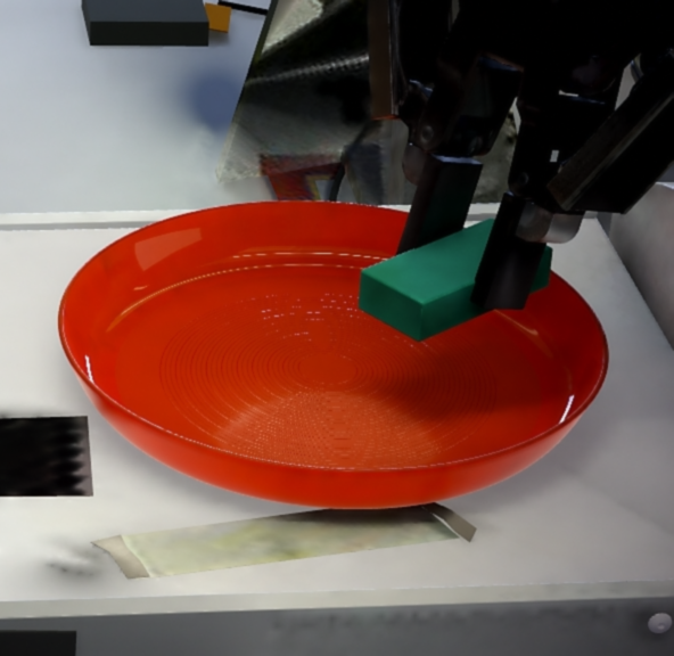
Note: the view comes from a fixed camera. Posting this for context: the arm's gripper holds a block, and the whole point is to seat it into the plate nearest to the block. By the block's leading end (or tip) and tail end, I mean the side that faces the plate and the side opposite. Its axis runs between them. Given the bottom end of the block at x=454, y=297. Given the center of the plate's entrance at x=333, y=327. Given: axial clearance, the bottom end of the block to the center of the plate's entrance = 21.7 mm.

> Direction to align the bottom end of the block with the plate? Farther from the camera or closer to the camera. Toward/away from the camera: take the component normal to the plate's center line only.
Farther

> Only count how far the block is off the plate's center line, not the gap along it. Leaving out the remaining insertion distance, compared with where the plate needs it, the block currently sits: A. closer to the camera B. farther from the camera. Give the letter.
A

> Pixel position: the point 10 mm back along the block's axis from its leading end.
x=456, y=270

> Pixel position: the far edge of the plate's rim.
x=348, y=207

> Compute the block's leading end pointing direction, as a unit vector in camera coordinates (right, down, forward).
[-0.01, 0.87, 0.50]

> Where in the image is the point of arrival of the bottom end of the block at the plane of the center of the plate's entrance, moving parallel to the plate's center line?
x=448, y=355

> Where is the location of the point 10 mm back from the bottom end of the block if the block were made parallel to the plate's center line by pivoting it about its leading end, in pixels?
x=456, y=270
